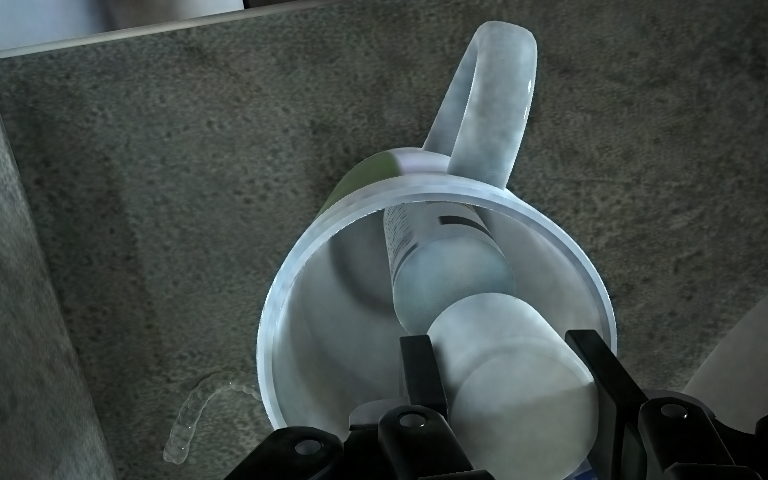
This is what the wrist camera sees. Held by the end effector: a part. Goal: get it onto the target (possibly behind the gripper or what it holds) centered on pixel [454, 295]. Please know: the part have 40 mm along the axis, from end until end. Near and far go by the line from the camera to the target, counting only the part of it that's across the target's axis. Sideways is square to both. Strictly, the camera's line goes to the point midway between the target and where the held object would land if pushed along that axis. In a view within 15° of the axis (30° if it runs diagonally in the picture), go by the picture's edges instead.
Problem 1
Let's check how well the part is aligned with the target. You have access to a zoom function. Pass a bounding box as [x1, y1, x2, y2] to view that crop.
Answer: [230, 120, 590, 480]
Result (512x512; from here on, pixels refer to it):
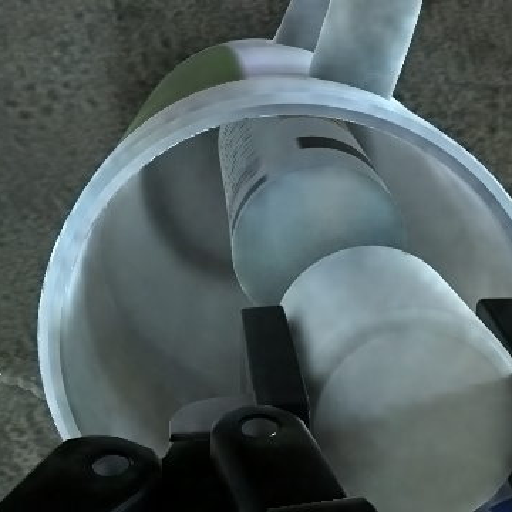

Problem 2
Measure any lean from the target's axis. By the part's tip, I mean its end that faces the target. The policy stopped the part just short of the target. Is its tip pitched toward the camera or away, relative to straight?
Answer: Its tip is pitched away from the camera.

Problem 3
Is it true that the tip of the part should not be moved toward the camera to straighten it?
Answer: No

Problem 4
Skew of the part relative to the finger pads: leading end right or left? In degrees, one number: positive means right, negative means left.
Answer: 0.5

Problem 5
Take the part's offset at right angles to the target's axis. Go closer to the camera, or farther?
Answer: Closer.

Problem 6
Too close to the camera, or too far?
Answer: Too far.
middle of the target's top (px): [319, 250]
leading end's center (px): [366, 337]
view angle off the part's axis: 20.6 degrees
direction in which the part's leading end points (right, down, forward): [-0.02, -0.15, 0.99]
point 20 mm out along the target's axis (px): [333, 291]
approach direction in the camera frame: [-0.03, -0.30, 0.95]
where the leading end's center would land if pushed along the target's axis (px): [349, 293]
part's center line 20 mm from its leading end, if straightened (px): [387, 393]
